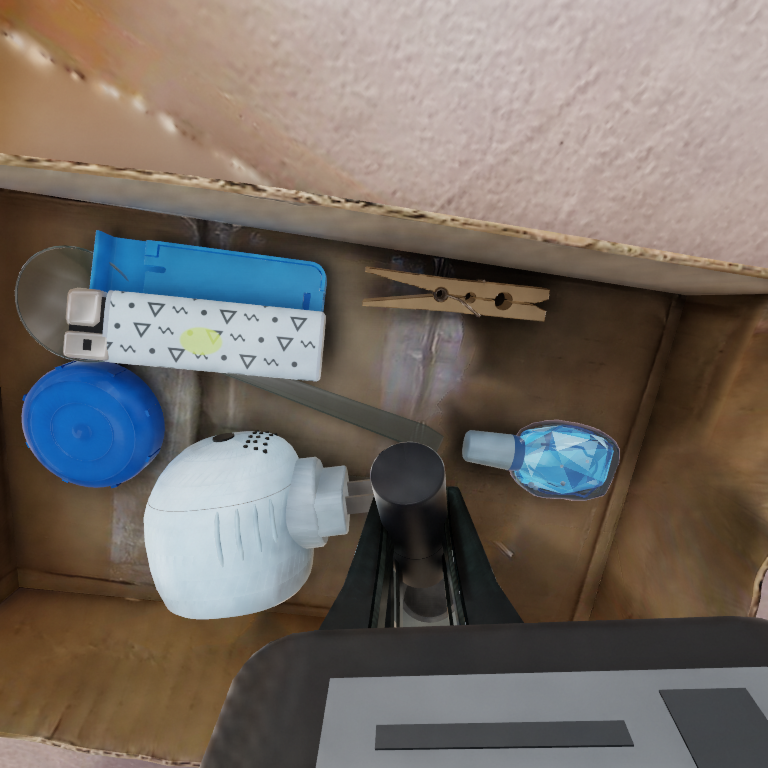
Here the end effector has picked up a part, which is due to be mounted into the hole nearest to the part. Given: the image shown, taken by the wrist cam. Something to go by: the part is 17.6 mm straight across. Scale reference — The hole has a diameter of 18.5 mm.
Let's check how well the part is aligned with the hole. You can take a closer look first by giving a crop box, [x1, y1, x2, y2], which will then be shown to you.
[300, 420, 580, 700]
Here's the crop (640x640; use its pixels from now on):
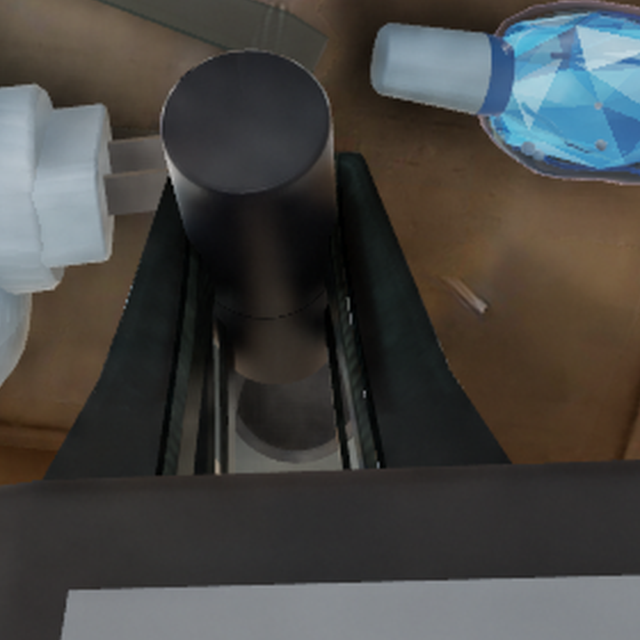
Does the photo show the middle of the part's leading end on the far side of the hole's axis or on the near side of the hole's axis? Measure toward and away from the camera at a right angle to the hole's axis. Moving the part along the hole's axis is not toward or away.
Far side
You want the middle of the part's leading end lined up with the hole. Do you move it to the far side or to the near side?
Near side
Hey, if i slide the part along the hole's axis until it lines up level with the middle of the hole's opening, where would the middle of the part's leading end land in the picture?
(284, 371)
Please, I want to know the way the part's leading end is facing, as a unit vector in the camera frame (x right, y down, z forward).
[0.12, 0.68, 0.73]
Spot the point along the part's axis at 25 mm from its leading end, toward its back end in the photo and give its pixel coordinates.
(263, 234)
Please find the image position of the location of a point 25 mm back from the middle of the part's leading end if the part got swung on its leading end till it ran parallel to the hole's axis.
(263, 232)
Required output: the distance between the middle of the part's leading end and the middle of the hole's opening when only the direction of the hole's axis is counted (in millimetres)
18
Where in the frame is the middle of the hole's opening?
(294, 383)
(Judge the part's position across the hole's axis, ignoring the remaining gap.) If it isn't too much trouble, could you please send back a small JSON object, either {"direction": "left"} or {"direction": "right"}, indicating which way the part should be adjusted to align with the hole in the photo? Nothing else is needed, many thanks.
{"direction": "right"}
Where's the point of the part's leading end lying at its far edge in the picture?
(268, 259)
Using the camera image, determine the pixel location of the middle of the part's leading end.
(276, 320)
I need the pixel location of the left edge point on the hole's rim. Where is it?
(231, 391)
